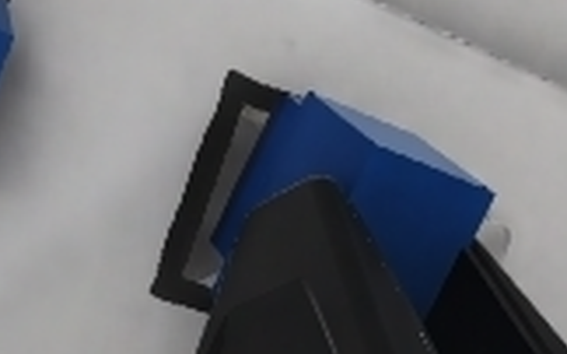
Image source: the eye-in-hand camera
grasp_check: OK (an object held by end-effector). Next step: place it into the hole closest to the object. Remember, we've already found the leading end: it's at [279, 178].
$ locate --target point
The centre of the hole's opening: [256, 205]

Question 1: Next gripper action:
Swing the object's rear end 16° up in the image, pivoting on its leading end. Shift the object 3.0 mm down in the image and 0.7 mm towards the camera. Then guide it straight in.
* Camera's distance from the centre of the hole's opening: 14.9 cm
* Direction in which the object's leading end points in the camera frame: [-0.27, -0.24, 0.93]
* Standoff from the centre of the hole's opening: 2.8 mm
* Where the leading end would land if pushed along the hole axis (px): [268, 177]
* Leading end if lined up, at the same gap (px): [267, 207]
